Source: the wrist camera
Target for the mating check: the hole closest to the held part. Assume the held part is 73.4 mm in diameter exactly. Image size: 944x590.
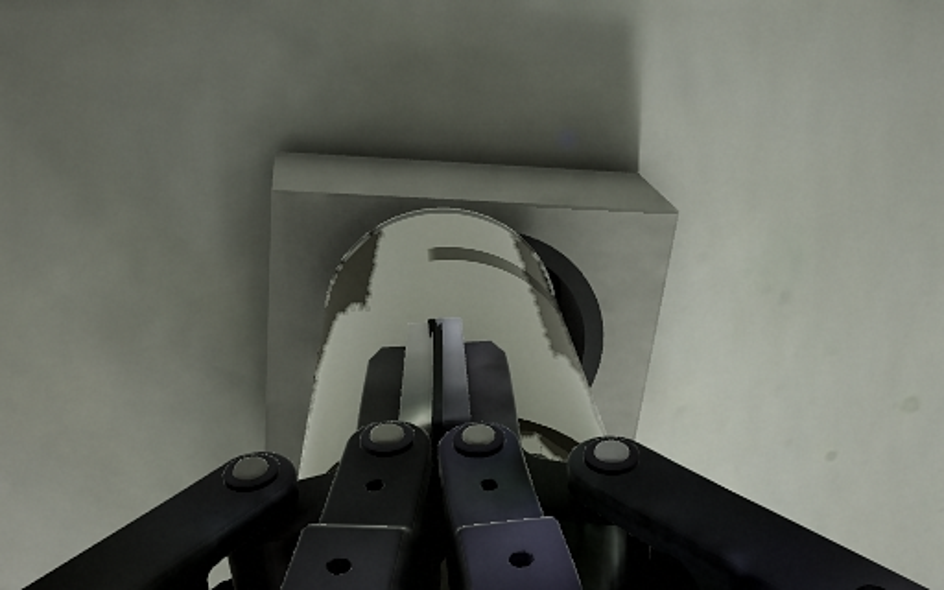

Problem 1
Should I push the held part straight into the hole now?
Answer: No. Swing the held part's tail end 5 degrees right, pivoting on its leading end. Move the held part 8.6 mm right and 25.7 mm farther from the camera. Then slide it straight in.

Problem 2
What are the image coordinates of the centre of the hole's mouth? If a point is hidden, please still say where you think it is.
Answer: (479, 350)

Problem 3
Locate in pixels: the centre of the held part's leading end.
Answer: (441, 318)

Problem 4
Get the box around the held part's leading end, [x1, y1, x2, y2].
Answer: [325, 208, 555, 418]

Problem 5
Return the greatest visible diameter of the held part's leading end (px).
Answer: 232 px

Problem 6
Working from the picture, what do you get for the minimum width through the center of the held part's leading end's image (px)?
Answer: 210 px

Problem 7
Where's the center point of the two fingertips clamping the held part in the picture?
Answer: (442, 363)

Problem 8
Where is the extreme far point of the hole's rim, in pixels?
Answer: (507, 437)

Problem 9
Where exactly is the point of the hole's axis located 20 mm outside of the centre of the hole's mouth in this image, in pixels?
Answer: (489, 377)

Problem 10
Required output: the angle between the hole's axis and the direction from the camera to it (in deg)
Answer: 28 degrees

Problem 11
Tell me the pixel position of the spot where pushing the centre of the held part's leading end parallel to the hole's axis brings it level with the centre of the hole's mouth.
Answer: (433, 294)

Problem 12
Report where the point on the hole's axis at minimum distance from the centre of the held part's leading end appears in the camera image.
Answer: (488, 376)
